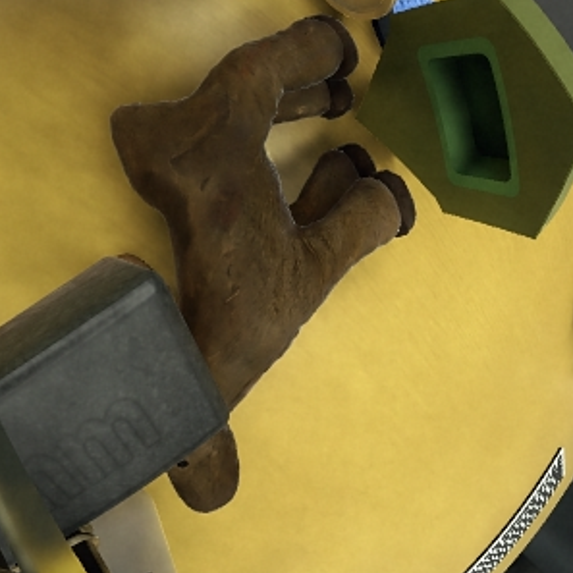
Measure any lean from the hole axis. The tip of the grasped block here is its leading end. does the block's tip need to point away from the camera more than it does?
no
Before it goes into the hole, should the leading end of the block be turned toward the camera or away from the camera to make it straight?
toward
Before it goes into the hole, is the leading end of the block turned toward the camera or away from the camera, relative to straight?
away
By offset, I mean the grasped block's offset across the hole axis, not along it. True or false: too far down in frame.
True
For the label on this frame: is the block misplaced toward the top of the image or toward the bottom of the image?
Bottom
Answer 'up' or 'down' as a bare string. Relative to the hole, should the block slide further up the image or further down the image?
up
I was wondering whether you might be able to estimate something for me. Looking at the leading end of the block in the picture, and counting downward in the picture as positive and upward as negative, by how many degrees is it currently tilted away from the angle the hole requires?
-8°
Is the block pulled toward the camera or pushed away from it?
pulled
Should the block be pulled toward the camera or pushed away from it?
pushed
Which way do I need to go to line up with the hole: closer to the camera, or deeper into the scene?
Deeper into the scene.
